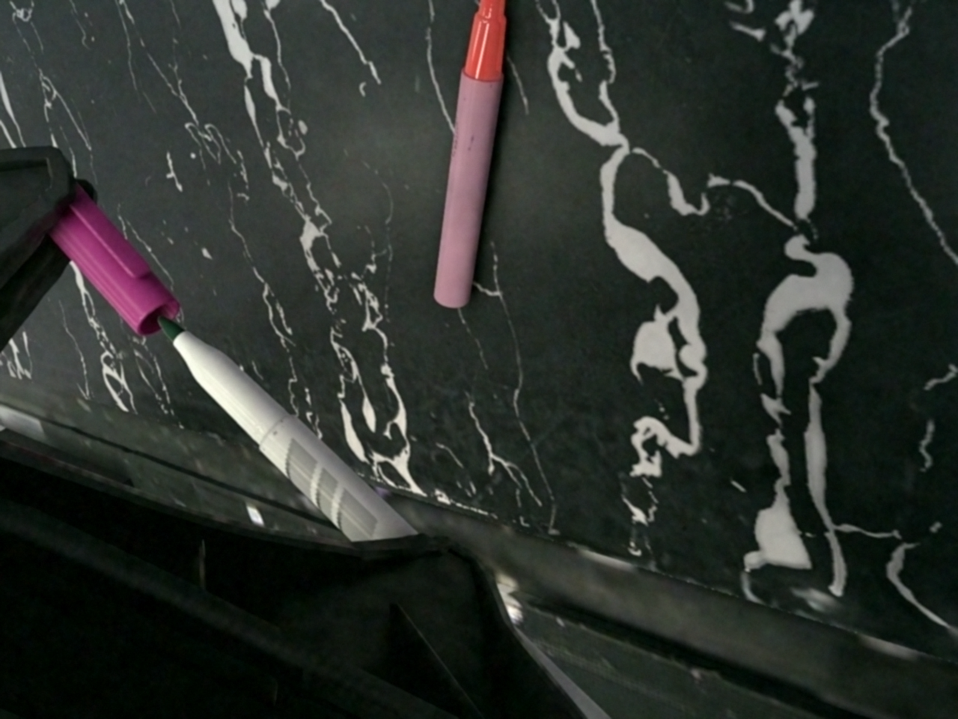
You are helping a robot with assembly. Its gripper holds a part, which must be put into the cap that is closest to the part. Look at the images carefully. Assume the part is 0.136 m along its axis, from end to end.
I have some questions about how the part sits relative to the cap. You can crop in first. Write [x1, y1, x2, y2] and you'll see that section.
[100, 280, 280, 460]
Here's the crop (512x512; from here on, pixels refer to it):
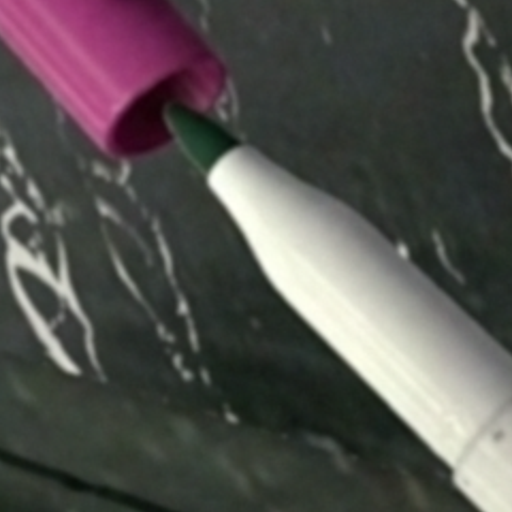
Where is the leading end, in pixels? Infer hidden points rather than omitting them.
[168, 105]
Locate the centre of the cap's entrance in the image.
[167, 109]
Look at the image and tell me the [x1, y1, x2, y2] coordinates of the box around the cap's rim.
[113, 65, 219, 153]
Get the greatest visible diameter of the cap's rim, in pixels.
127 px
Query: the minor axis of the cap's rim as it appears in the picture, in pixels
55 px
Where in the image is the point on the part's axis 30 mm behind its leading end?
[446, 376]
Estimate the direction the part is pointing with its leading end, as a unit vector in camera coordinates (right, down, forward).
[-0.73, -0.66, 0.17]
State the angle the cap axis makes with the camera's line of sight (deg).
65 degrees
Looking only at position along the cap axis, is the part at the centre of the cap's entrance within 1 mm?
Yes
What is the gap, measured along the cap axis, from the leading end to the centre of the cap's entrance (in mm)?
0.2 mm
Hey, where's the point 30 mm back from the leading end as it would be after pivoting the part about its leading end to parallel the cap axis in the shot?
[424, 395]
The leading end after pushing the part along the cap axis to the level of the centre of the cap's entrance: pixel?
[166, 102]
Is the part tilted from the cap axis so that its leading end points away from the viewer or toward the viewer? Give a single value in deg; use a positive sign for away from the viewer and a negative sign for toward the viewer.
0
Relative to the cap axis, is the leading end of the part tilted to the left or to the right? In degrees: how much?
Left, 4 degrees
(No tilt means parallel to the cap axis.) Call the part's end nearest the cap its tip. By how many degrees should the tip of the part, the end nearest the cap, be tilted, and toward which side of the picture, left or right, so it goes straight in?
4° to the right
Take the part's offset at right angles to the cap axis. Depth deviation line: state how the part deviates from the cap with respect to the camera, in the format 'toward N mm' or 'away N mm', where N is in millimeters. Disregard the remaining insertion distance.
toward 1.0 mm
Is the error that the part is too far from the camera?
No
